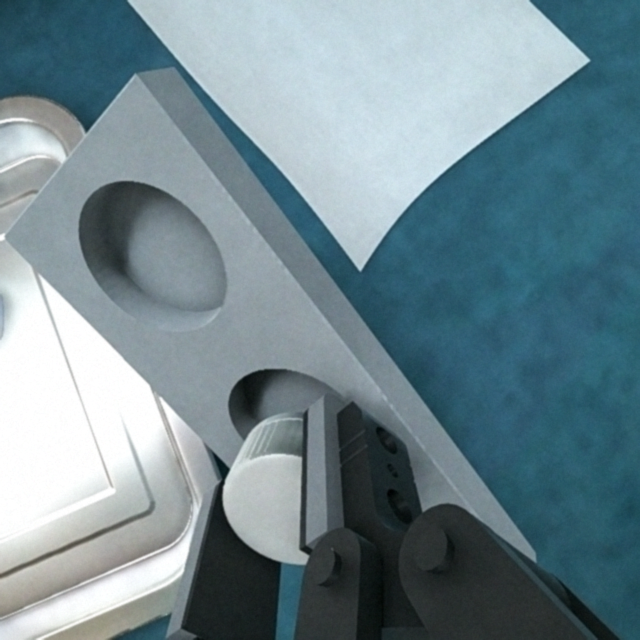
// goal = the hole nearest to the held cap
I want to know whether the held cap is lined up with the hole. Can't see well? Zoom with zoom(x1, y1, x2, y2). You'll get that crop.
zoom(160, 300, 460, 600)
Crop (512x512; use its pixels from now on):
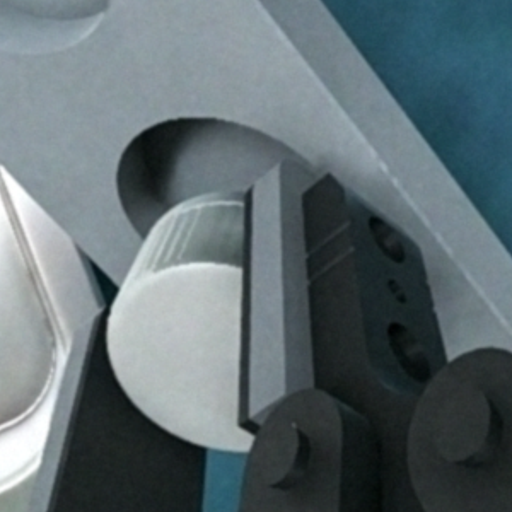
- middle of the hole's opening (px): x=228, y=213
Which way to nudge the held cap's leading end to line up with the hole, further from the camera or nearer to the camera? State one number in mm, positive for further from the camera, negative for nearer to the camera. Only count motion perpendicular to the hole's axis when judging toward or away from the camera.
-3
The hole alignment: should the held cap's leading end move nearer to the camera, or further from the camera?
nearer
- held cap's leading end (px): x=244, y=284
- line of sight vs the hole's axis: 50 degrees
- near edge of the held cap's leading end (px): x=280, y=199
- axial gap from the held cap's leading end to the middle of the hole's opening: 9 mm
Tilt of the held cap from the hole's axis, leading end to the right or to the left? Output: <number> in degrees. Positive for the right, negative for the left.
-2
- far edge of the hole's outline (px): x=201, y=282
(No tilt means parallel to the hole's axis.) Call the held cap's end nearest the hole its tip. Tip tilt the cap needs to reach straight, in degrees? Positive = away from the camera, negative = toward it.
-15°
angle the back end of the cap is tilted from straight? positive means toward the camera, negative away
+15°
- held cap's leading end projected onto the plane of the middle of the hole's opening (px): x=261, y=240
